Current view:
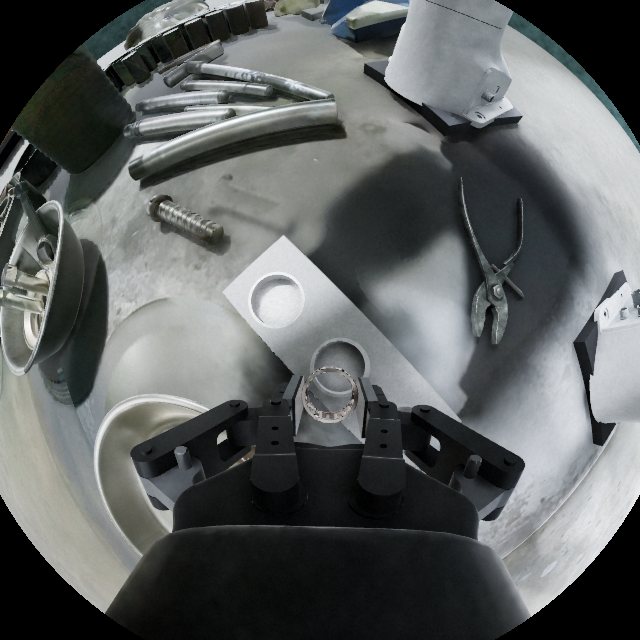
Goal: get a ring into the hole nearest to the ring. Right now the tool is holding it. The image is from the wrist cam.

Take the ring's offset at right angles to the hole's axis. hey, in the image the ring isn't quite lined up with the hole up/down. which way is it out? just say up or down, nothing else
down
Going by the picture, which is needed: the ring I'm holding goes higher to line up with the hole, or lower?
higher
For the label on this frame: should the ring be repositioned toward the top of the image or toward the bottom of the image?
Top
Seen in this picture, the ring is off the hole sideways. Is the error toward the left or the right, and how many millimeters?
Toward the left, 7.3 mm
